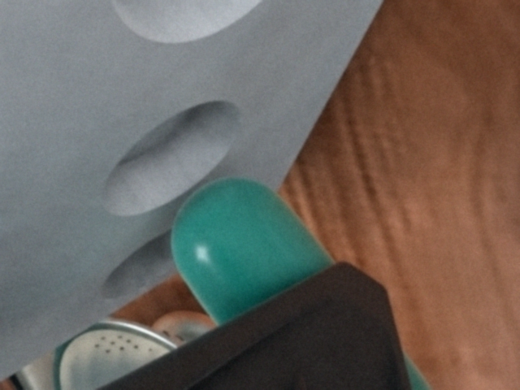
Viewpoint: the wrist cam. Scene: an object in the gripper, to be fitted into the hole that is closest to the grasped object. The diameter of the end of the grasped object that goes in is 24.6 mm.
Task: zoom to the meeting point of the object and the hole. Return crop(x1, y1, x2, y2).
crop(70, 50, 360, 340)
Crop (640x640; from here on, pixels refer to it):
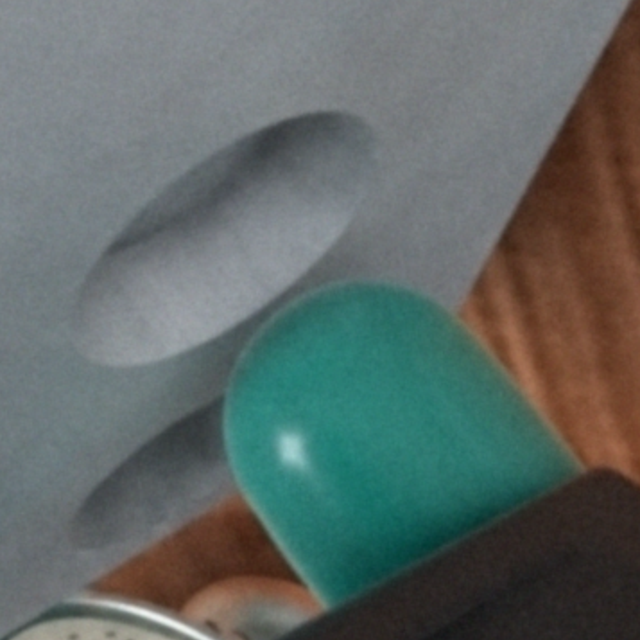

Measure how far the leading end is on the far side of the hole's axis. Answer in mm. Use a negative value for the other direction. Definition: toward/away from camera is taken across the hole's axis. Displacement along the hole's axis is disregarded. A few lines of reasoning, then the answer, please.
Leading end at [280, 310], hole at [234, 246]
Gap along the axis ≈ 3.0 mm
Pushed straight in, it lands at [260, 285]
Its miss has a component of 47.2 px farther from the camera
Scale that way ≈ 4.64 px/mm
Offset = 47.2 / 4.64 = 10.2 mm
Answer: +10.2

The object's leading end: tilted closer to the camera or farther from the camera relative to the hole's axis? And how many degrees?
closer, 15°
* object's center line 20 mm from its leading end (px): [419, 490]
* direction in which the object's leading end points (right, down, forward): [-0.62, -0.79, 0.01]
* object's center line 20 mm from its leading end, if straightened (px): [418, 488]
